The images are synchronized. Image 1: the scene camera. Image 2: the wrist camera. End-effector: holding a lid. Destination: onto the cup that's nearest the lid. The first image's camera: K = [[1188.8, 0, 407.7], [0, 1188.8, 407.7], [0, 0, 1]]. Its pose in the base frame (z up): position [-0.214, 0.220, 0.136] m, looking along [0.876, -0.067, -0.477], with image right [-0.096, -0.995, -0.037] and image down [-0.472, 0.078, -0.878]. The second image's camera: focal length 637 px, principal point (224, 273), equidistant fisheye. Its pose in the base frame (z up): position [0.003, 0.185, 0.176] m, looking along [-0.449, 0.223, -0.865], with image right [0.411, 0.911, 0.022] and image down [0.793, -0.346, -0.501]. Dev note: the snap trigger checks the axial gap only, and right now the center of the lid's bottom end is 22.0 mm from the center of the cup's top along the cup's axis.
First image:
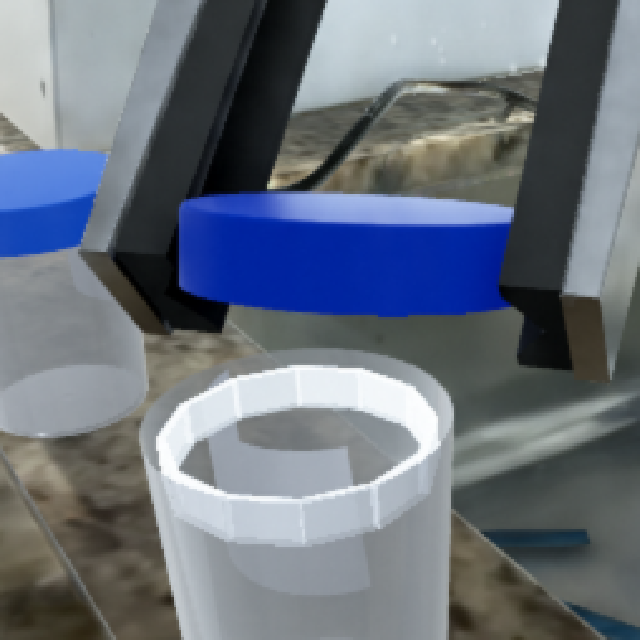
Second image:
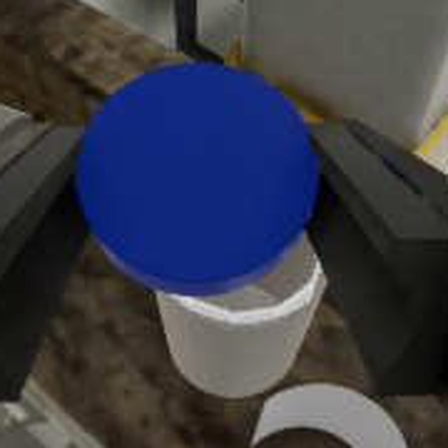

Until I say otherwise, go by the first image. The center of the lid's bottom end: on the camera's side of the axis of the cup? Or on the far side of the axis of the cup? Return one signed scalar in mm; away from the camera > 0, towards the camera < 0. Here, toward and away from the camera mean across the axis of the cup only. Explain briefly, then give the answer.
The first image: leading end at (356, 286), cup at (298, 427)
The second image: leading end at (197, 184), cup at (241, 240)
Let g be the gap along the axis, d the offset away from the first image's camera, and s the offset to the right in the first image
s ≈ 9.3 mm
In the first image it looks 17.7 mm out along the axis: 0.87 g + 0.49 d - 0.02 s = 17.7
In the second image it looks 10.3 mm out along the axis: 0.55 g - 0.73 d - 0.41 s = 10.3
Solving: g = 22.1 mm, d = -2.7 mm
Final answer: -2.7
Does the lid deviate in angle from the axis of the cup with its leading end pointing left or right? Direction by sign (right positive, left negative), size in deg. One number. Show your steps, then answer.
Leading end at (356, 286)
10 mm back along its center line: (358, 208)
If it were straight, that would be at (352, 212)
The difference has a component of 7.8 px right
At about 7.85 px/mm, that's 7.8 / 7.85 = 1.0 mm
Its back end leans asin(1.0 / 10) = 6° that way, so its leading end points left
Final answer: -6
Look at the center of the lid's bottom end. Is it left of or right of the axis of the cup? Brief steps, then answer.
Leading end at (356, 286), cup at (298, 427)
Gap along the axis ≈ 22.0 mm
Pushed straight on, it lands at (365, 432)
Its miss has a component of 66.8 px right
Scale that way ≈ 7.15 px/mm
Offset = 66.8 / 7.15 = 9.3 mm
Final answer: Right
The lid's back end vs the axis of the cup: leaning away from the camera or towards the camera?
Away
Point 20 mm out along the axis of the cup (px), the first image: (286, 296)
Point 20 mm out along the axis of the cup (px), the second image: (245, 186)
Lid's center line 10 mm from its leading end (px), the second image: (197, 163)
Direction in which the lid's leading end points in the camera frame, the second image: [-0.03, 0.26, 0.97]
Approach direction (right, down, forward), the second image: [-0.02, 0.50, 0.87]
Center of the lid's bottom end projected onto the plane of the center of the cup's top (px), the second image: (198, 244)
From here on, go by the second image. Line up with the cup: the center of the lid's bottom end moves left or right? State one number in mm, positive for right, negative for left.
9.7
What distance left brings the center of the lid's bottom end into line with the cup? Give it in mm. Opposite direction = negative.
-9.7
